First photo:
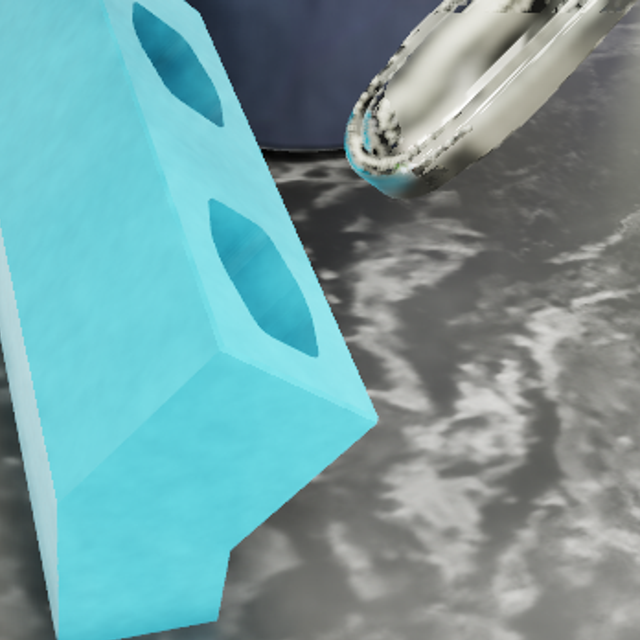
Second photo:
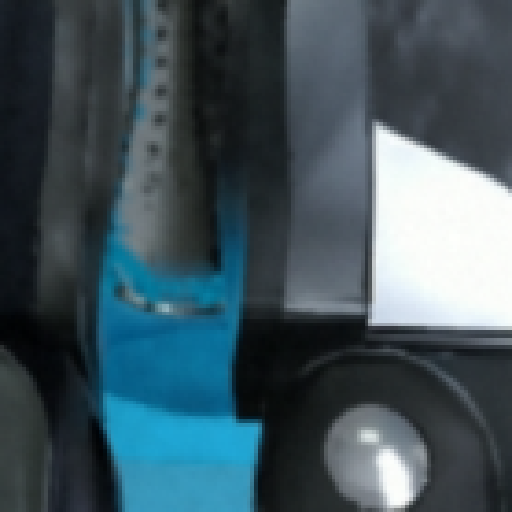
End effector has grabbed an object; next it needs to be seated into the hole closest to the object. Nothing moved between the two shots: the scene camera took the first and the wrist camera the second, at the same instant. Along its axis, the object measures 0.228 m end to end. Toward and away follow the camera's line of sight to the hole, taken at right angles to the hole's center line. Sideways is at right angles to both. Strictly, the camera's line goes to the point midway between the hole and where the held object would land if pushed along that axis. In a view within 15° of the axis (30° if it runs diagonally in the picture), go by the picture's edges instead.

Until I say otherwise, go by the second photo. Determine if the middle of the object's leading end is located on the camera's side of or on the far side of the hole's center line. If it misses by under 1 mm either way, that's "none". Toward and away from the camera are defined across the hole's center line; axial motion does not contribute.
Far side
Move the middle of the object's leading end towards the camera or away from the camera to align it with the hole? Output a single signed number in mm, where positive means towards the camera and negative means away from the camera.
1.6
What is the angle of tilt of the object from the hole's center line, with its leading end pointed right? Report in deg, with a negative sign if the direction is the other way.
-0.5
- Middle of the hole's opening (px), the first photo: [263, 276]
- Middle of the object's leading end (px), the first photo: [362, 174]
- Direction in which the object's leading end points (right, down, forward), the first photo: [-0.76, 0.60, 0.26]
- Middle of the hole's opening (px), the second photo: [208, 349]
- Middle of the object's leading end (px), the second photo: [184, 287]
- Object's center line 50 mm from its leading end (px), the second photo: [184, 105]
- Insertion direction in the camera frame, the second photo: [0.02, 0.50, 0.87]
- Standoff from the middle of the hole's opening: 18.2 mm
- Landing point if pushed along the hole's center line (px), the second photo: [186, 336]
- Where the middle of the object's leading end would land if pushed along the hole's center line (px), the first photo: [265, 267]
